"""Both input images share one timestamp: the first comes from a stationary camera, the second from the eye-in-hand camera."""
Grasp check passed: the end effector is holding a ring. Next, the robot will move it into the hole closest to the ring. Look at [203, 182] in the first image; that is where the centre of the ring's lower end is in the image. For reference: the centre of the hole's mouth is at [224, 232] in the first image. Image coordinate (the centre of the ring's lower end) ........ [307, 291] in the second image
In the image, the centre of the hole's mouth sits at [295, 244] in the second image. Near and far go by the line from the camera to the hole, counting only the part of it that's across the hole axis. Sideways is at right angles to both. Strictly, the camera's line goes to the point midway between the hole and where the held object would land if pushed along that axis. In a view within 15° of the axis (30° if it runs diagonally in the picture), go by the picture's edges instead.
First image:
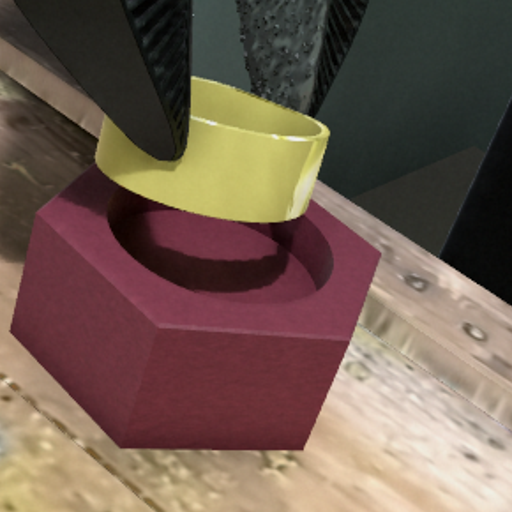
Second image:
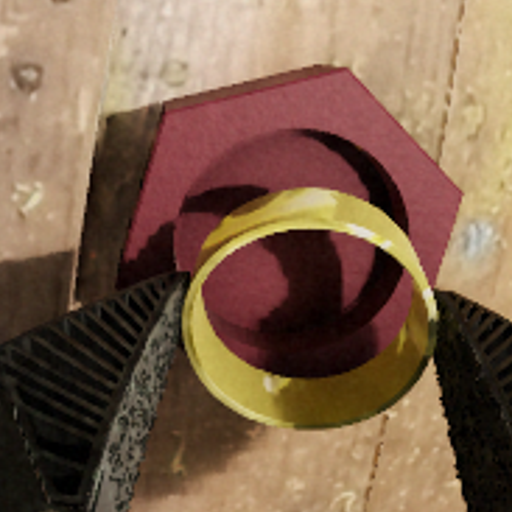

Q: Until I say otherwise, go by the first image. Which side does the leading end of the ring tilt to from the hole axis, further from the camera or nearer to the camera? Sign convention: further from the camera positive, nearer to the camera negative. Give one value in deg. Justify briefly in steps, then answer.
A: If it were straight, the ring would be seen about 62° from end-on
It's seen about 73° from end-on
Its tail end leans 73 - 62 = 11° further from the camera, so its leading end points nearer to the camera
Final answer: -11
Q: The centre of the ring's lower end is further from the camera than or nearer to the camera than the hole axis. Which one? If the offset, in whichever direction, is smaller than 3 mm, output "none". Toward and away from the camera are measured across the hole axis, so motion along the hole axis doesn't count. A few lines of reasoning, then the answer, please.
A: The first image: leading end at [203, 182], hole at [224, 232]
The second image: leading end at [307, 291], hole at [295, 244]
Let g be the gap along the axis, d the offset away from the first image's camera, and s the offset to the right in the first image
s ≈ -8.4 mm
In the first image it looks 9.9 mm out along the axis: 0.86 g + 0.51 d + 0.01 s = 9.9
In the second image it looks -3.9 mm across the axis (right is positive): -0.98 d + 0.18 s = -3.9
Solving: g = 10.2 mm, d = 2.4 mm
Final answer: none
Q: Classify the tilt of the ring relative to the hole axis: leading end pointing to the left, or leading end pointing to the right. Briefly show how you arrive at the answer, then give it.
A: Leading end at [203, 182]
20 mm back along its center line: [224, 104]
If it were straight, that would be at [226, 110]
The difference has a component of 3.8 px to the left
At about 4.36 px/mm, that's 3.8 / 4.36 = 0.9 mm
Its tail end leans asin(0.9 / 20) = 3° that way, so its leading end points to the right
Final answer: right
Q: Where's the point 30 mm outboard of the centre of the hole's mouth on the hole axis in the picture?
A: [259, 126]
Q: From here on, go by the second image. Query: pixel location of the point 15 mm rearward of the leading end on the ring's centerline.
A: [309, 322]
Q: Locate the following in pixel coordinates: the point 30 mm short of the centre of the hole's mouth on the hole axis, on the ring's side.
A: [322, 282]
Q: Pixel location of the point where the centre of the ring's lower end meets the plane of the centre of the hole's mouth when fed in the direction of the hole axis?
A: [299, 278]
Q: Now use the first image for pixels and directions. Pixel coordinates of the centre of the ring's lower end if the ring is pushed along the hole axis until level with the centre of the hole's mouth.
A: [192, 217]
